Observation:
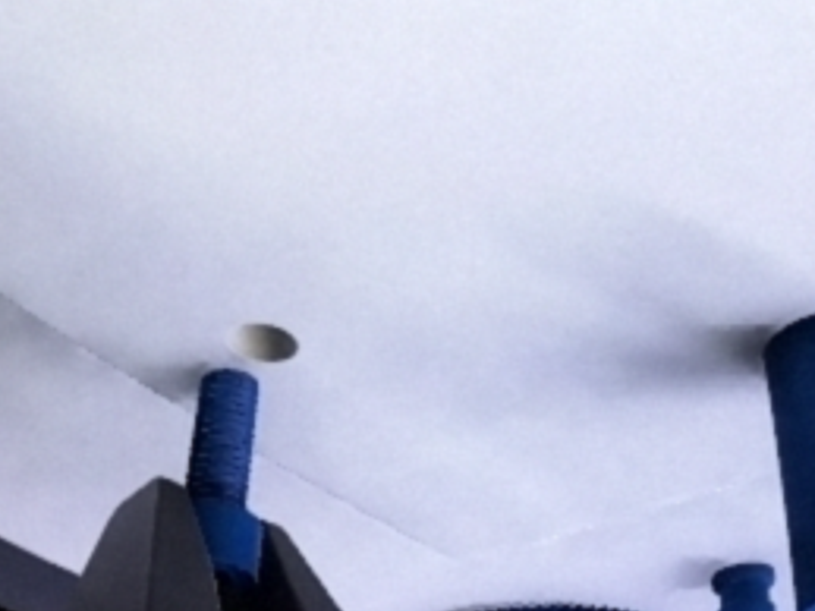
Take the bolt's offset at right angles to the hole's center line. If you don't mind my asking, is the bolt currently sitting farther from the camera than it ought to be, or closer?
farther
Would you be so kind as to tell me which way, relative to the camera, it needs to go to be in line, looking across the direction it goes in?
Toward the camera
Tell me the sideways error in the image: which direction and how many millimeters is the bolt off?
Left, 3 mm
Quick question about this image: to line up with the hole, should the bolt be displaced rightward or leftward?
It should be displaced rightward.
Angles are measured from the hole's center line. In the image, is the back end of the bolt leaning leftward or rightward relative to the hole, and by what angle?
Rightward, 2°
